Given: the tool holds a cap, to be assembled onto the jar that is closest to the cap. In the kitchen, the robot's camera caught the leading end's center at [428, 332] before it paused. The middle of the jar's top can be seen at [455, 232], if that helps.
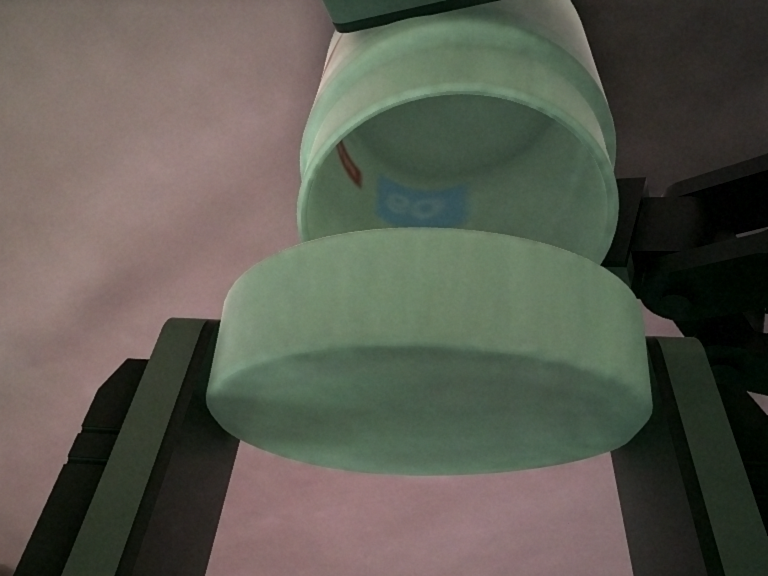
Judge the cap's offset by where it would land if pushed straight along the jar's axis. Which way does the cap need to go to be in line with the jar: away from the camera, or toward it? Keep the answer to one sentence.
It needs to go toward the camera.
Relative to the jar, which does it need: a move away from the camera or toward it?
toward
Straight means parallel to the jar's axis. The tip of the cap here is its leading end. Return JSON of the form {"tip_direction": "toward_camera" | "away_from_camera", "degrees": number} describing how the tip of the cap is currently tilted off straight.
{"tip_direction": "toward_camera", "degrees": 19}
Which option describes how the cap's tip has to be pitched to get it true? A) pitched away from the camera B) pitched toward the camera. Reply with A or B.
A
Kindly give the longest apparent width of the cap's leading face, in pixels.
418 px
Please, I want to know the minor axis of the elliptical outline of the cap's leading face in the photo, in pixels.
175 px
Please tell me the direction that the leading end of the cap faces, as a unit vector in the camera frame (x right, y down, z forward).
[0.05, -0.89, 0.46]
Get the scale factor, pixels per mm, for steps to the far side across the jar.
5.4
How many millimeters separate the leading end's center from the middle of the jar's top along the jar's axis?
15 mm
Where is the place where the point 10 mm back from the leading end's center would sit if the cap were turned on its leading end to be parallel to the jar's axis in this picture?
[426, 391]
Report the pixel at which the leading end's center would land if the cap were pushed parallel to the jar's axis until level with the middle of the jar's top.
[431, 260]
